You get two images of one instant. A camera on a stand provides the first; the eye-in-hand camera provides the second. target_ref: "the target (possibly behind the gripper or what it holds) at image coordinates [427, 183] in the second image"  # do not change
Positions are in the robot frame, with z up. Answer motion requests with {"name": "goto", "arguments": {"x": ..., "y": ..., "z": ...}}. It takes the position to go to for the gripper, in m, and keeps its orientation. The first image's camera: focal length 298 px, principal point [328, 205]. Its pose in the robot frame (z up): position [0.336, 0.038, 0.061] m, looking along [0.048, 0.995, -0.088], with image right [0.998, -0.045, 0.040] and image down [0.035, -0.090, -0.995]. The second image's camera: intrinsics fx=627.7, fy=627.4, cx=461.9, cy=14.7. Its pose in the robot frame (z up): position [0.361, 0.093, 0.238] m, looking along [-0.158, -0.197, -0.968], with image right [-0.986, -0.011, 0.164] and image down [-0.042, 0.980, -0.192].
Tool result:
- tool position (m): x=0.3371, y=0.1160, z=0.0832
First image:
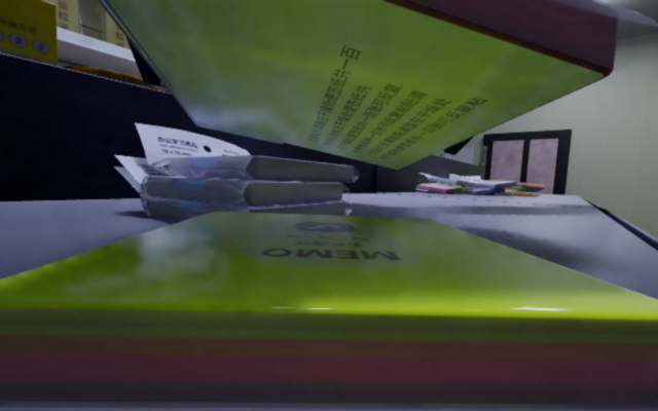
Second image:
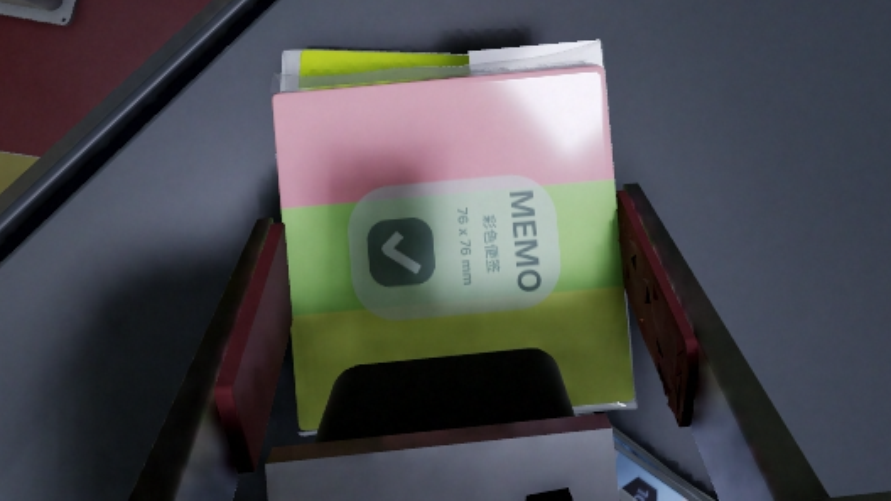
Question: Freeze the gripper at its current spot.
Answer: {"name": "goto", "arguments": {"x": 0.3371, "y": 0.1160, "z": 0.0832}}
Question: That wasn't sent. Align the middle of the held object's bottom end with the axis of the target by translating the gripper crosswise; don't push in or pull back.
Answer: {"name": "goto", "arguments": {"x": 0.3411, "y": 0.1055, "z": 0.0832}}
